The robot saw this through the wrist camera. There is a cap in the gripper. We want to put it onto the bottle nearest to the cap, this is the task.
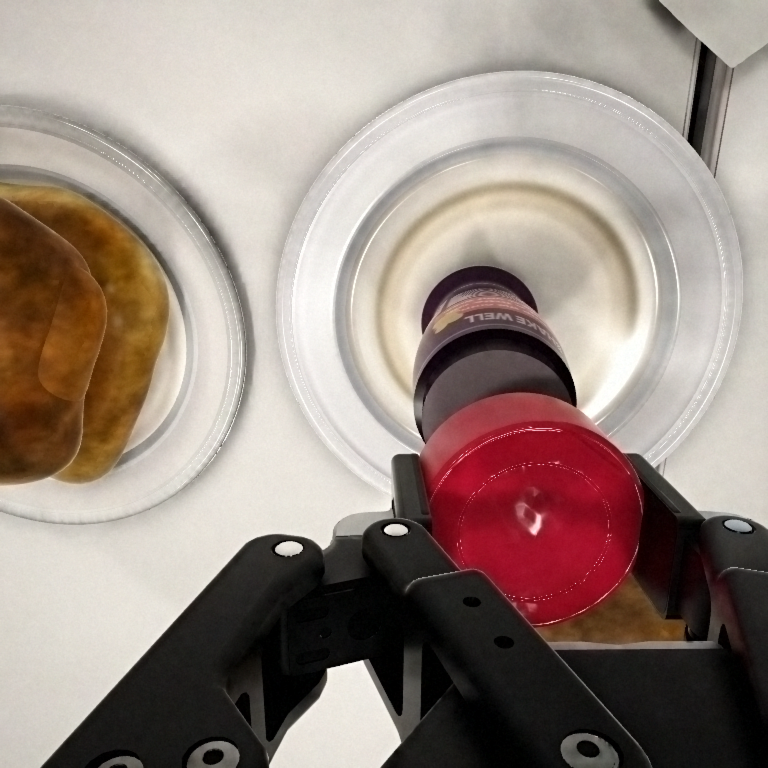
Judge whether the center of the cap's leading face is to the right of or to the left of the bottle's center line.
right

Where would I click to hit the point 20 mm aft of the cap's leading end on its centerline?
x=533, y=531

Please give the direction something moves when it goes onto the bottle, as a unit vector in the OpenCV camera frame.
[0.08, -0.34, 0.94]

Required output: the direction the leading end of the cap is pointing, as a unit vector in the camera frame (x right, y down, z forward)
[-0.03, -0.30, 0.95]

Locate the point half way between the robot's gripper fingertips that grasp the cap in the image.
x=511, y=486

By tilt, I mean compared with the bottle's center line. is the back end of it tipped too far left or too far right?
right

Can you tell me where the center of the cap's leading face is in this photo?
x=513, y=489

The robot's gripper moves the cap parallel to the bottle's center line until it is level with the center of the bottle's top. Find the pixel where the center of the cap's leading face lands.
x=503, y=437

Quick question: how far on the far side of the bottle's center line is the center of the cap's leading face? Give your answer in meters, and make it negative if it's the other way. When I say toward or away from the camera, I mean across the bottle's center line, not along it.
0.0050

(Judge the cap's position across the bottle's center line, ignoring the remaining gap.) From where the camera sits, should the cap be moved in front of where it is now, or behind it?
in front

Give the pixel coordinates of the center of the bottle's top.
x=496, y=422

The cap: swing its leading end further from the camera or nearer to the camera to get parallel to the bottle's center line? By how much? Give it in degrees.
nearer, 1 deg

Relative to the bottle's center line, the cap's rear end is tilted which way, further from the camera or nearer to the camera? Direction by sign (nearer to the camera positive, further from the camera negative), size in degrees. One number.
1

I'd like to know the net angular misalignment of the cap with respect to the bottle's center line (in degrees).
7 deg
